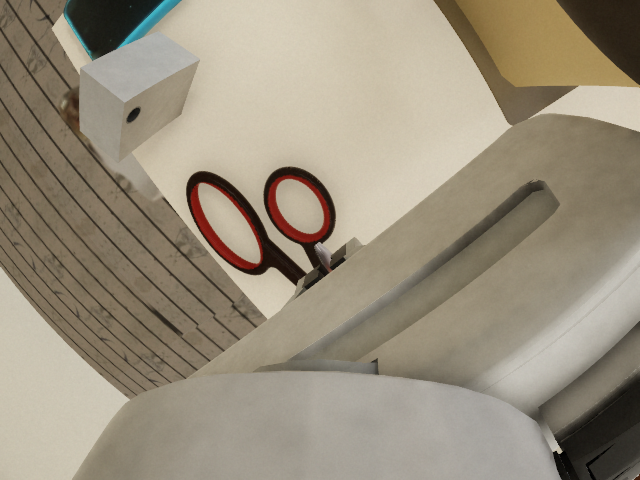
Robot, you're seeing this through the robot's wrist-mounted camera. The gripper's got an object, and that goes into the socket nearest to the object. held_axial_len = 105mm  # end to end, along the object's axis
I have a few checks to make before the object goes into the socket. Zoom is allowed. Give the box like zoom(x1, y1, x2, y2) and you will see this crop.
zoom(70, 0, 380, 310)
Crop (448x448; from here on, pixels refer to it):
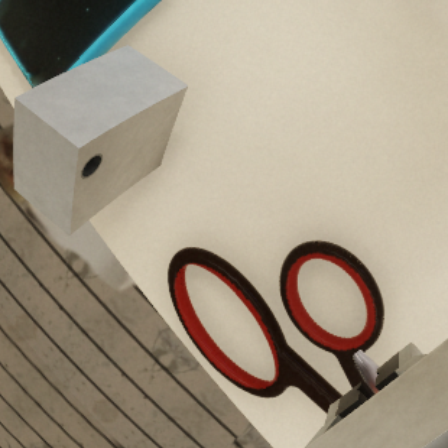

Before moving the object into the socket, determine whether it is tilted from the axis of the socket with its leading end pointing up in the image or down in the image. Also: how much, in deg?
Up, 14°

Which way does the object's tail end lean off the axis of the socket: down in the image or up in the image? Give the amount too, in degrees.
Down, 14°

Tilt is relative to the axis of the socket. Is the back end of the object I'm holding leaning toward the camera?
Yes.

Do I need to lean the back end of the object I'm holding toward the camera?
No.

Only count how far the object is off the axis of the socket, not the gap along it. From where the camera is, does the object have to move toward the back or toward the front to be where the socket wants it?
back

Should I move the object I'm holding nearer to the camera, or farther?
I should move it farther.

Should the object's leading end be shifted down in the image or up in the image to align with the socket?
Down
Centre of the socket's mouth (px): (91, 166)
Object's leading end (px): (356, 352)
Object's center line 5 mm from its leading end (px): (365, 364)
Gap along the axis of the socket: 116.0 mm
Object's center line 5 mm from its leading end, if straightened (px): (367, 361)
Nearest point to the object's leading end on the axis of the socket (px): (347, 362)
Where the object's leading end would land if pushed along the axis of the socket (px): (97, 154)
